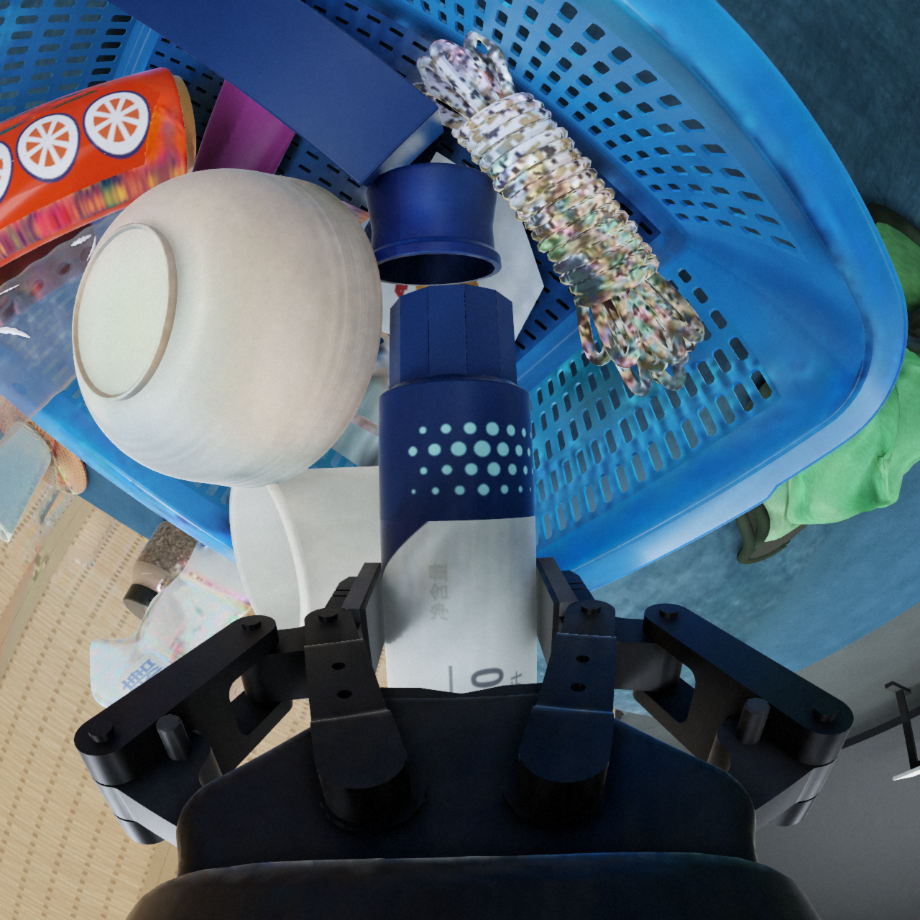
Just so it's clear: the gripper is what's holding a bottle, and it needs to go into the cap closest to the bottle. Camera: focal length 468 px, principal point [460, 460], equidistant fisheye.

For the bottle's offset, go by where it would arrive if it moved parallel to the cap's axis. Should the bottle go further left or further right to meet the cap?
left
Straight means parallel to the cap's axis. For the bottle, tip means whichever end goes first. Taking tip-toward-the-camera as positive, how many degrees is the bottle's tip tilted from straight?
-14 degrees
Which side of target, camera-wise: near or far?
Near.
